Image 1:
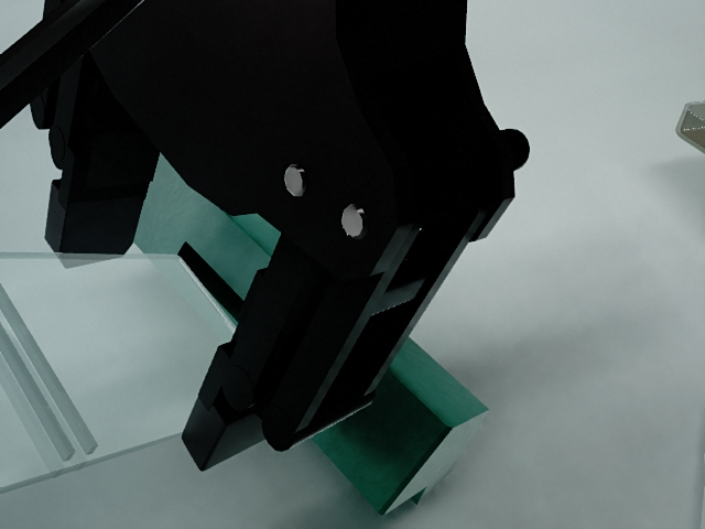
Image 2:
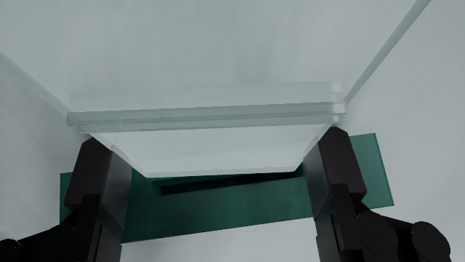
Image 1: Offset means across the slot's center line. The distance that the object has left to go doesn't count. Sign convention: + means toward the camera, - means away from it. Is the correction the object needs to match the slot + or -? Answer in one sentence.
The correction is -.
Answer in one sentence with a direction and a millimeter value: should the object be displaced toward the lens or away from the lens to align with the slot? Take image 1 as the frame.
It should be displaced 0.8 mm away from the lens.
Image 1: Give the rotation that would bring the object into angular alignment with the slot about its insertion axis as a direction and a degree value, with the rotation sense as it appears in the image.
anticlockwise 5.2 deg
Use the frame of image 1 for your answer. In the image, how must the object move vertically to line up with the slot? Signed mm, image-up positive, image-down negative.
+3.2 mm
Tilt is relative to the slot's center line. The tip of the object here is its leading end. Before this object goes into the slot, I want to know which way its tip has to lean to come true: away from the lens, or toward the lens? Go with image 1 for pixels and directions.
Away from the lens
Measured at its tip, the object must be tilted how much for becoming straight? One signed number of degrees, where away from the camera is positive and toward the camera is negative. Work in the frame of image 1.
+2.2°
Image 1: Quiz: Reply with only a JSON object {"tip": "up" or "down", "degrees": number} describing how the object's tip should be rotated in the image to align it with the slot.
{"tip": "down", "degrees": 2.8}
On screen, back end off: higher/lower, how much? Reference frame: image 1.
Lower, 2.8°
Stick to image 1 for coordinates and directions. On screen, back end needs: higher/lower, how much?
Higher, 2.8°
